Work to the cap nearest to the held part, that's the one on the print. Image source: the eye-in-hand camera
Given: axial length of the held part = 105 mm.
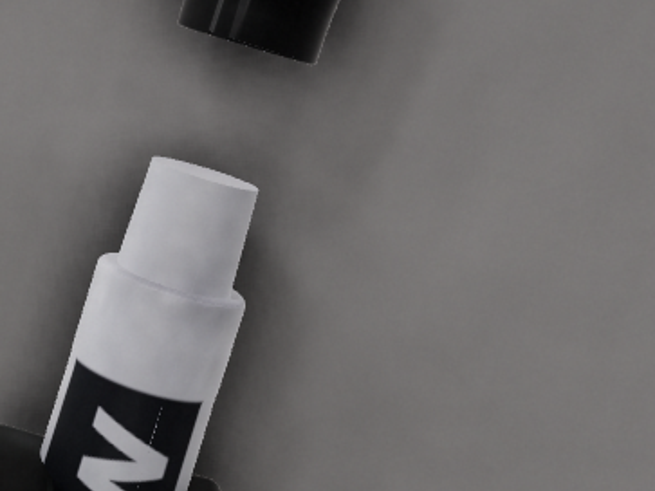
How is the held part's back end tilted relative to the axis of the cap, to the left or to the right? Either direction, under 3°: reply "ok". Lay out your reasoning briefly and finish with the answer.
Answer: Leading end at (205, 173)
30 mm back along its center line: (126, 427)
If it were straight, that would be at (125, 426)
The difference has a component of 1.3 px to the right
At about 8.98 px/mm, that's 1.3 / 8.98 = 0.1 mm
Its back end leans asin(0.1 / 30) = 0° that way
Answer: ok
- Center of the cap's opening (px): (245, 45)
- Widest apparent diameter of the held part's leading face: 111 px
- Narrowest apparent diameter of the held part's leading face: 11 px
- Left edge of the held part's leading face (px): (152, 157)
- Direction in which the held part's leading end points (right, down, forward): [0.28, -0.95, -0.13]
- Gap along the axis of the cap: 14.5 mm
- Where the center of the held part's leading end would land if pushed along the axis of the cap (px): (245, 45)
